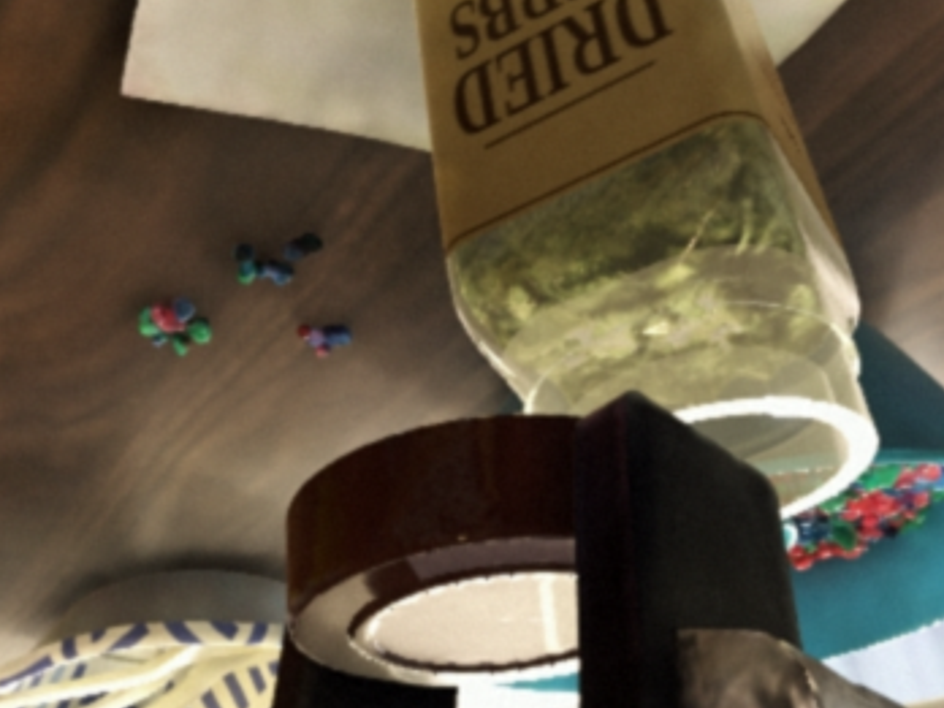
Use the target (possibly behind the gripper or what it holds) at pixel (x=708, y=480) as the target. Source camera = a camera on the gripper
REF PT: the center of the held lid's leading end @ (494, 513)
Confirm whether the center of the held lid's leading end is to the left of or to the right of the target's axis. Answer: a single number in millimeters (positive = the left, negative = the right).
24.2

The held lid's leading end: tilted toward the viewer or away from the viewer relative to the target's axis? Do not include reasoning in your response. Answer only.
Away

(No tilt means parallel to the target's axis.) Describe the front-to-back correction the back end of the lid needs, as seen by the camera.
Leaning away from the camera

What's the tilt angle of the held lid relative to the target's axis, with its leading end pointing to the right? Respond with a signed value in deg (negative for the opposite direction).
1.4

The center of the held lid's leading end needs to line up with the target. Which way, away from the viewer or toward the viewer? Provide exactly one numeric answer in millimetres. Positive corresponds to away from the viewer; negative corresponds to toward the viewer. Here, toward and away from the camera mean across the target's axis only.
6.2

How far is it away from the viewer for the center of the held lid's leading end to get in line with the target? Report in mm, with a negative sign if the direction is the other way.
6.2

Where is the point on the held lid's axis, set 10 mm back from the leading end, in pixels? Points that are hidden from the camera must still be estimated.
(503, 601)

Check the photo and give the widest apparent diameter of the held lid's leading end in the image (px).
414

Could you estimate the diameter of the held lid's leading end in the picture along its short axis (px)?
175

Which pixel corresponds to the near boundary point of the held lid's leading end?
(454, 415)

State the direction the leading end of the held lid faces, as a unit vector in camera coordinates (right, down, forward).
[-0.09, -0.82, 0.56]

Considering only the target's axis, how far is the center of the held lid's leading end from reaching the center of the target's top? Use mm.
2.0 mm

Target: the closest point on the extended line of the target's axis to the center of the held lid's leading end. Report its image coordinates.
(713, 496)

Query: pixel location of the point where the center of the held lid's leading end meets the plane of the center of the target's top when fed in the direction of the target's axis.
(492, 497)
